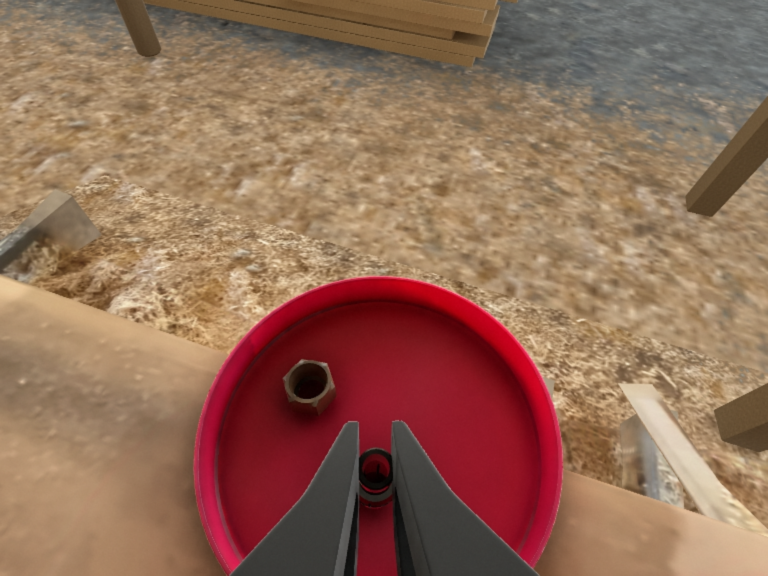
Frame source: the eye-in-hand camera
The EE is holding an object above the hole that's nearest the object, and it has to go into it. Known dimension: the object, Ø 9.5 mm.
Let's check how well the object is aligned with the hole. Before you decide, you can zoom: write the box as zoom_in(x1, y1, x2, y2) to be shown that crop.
zoom_in(330, 420, 430, 520)
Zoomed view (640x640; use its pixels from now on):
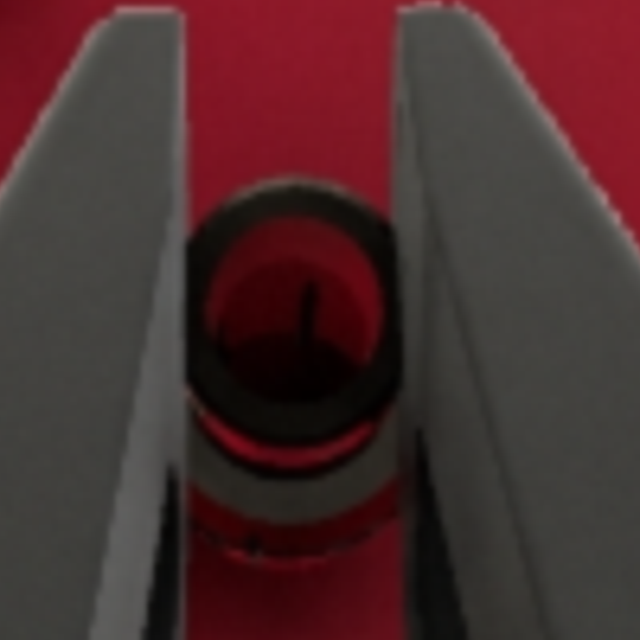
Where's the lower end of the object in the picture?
[291, 341]
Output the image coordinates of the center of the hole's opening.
[290, 363]
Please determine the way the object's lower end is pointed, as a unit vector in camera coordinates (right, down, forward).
[-0.02, 0.47, 0.88]
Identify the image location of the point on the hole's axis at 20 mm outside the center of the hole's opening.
[297, 263]
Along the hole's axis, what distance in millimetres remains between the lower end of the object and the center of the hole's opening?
Unclear when looking along the axis: probably 6 to 21 mm. A look from the side would settle it.
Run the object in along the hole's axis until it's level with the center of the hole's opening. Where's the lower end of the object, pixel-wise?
[287, 402]
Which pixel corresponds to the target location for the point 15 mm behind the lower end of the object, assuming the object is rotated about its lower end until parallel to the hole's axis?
[297, 258]
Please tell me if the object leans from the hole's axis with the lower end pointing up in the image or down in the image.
up
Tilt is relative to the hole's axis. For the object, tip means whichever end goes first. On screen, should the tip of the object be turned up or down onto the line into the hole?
down
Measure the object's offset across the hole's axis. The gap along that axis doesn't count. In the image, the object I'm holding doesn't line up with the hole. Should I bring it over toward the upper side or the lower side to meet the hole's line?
upper
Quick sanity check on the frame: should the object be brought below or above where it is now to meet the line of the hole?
Above
